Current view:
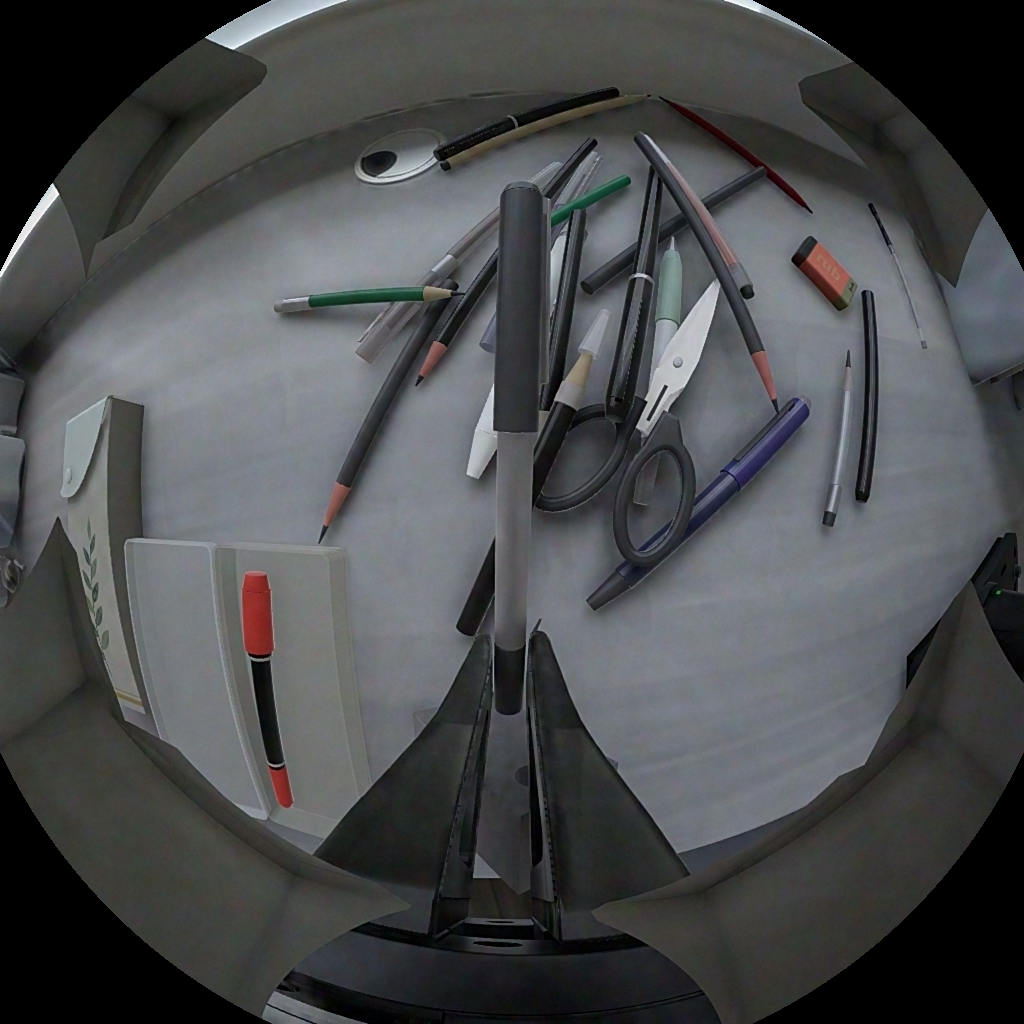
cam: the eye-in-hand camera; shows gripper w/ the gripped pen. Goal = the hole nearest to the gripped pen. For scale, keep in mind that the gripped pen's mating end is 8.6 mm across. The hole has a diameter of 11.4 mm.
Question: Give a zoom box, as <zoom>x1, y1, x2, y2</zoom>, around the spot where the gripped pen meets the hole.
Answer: <zoom>410, 610, 680, 880</zoom>
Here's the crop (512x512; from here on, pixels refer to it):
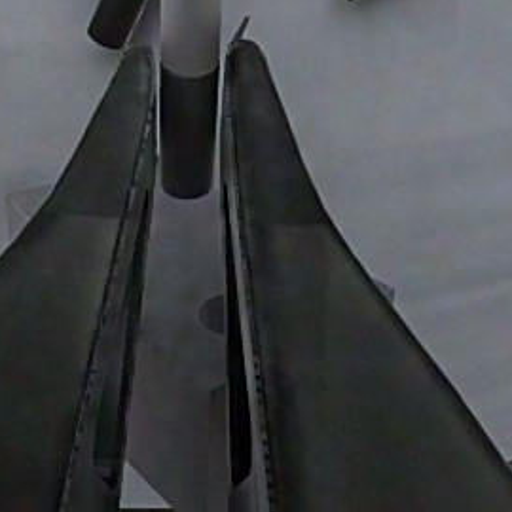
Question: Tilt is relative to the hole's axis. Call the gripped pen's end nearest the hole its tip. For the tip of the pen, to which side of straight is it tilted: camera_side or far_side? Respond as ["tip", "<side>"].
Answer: ["tip", "far_side"]
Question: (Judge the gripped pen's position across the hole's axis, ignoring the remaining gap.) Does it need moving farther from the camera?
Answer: No.
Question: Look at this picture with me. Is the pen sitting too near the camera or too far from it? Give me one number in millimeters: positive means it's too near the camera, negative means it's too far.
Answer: -8.0 mm
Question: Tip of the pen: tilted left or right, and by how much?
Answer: Left by 2°
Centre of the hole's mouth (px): [234, 313]
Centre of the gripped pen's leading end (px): [186, 182]
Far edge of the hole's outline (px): [233, 293]
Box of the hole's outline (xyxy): [198, 293, 270, 335]
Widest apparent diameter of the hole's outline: 71 px
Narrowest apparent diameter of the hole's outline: 42 px
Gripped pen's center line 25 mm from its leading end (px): [190, 52]
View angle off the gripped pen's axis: 47°
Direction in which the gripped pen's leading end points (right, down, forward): [-0.02, 0.97, 0.25]
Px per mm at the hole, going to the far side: 3.7
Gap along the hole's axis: 0.0207 m
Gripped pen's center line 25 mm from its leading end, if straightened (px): [187, 34]
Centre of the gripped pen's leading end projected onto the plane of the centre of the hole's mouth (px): [186, 285]
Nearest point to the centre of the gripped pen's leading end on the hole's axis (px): [238, 208]
